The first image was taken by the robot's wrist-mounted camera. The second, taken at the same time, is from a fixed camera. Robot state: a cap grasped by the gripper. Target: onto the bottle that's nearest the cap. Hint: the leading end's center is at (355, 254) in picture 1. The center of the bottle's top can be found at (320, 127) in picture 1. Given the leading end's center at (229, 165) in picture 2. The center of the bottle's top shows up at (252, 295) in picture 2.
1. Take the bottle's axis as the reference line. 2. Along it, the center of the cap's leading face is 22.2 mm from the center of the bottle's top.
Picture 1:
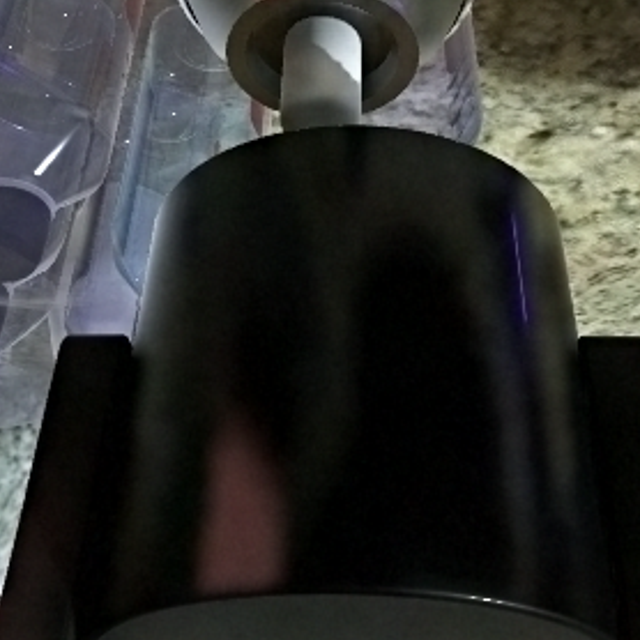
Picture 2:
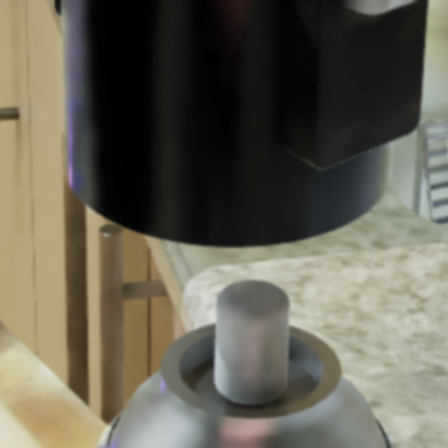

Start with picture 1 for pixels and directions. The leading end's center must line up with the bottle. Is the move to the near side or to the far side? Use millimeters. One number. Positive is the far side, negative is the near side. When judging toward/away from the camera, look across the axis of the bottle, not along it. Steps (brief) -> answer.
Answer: Picture 1: leading end at (355, 254), bottle at (320, 127)
Picture 2: leading end at (229, 165), bottle at (252, 295)
Let g be the gap along the axis, d the offset away from picture 1's camera, and s the offset to the right in picture 1
s ≈ 4.9 mm
In picture 1 it looks 16.0 mm out along the axis: 0.77 g + 0.64 d - 0.01 s = 16.0
In picture 2 it looks -4.3 mm across the axis (right is positive): 0.8 d - 0.61 s = -4.3
Solving: g = 22.2 mm, d = -1.6 mm
Answer: 1.6

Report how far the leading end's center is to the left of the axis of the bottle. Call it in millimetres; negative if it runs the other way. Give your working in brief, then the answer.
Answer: Leading end at (355, 254), bottle at (320, 127)
Gap along the axis ≈ 22.2 mm
Pushed straight on, it lands at (355, 120)
Its miss has a component of 34.2 px right
Scale that way ≈ 6.93 px/mm
Offset = 34.2 / 6.93 = 4.9 mm
Answer: -4.9
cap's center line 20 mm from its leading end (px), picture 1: (354, 405)
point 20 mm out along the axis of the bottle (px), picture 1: (317, 245)
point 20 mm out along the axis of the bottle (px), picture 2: (255, 186)
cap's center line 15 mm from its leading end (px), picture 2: (230, 79)
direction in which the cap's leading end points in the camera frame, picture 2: [-0.05, 0.85, 0.53]
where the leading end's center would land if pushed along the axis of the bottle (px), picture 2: (227, 285)
